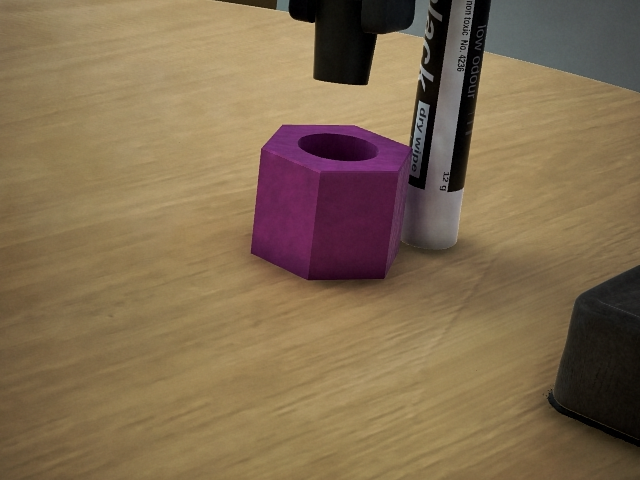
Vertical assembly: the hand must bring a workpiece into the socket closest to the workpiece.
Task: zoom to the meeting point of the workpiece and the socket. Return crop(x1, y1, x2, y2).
crop(210, 0, 490, 280)
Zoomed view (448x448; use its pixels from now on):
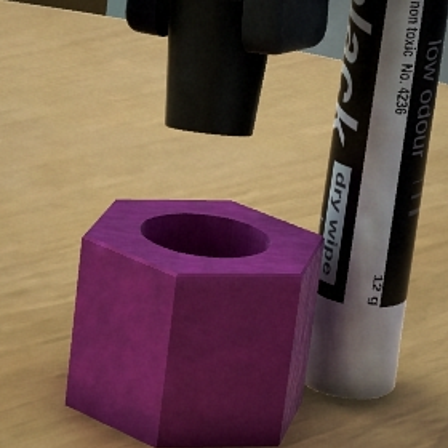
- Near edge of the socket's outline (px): (203, 256)
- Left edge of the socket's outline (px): (139, 227)
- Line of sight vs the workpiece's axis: 86°
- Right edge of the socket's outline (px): (271, 243)
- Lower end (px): (208, 131)
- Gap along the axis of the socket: 18.7 mm
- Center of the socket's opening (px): (205, 235)
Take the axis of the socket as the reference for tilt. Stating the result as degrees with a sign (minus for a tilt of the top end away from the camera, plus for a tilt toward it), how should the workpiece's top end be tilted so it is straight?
+13°
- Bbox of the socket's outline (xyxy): [140, 213, 270, 258]
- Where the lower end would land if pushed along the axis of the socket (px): (196, 234)
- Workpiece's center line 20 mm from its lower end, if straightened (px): (222, 17)
